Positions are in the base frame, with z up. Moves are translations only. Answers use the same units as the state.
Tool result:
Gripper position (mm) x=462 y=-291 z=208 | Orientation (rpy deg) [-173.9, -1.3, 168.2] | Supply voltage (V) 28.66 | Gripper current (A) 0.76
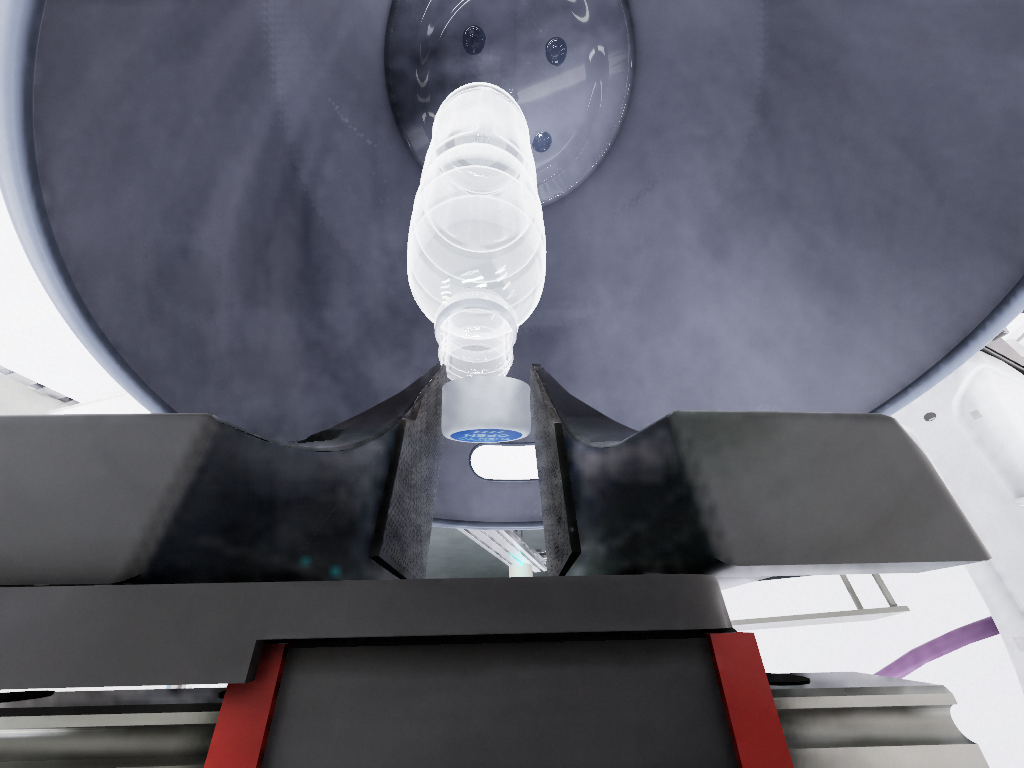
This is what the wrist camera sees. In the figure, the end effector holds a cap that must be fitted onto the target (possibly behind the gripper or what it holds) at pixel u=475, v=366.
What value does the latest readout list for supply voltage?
28.66 V
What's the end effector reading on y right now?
-291 mm
